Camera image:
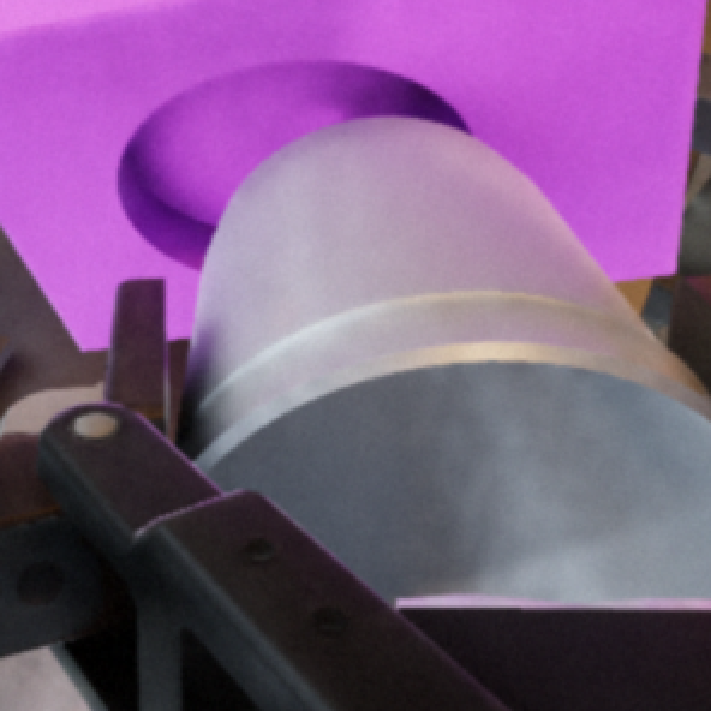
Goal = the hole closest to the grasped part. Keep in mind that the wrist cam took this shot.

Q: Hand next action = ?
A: Tilt the grasped part's tail end 3° to the left and 19° further from the camera, pivoting on its leading end. Shift the grasped part 12 mm to the left and 6 mm nearer to the camera. Then push it straight in.
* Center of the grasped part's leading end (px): [372, 250]
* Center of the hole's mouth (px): [295, 186]
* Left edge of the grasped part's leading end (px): [215, 269]
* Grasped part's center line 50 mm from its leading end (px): [425, 458]
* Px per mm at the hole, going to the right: 5.5
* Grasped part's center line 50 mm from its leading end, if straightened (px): [407, 524]
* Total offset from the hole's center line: 14 mm
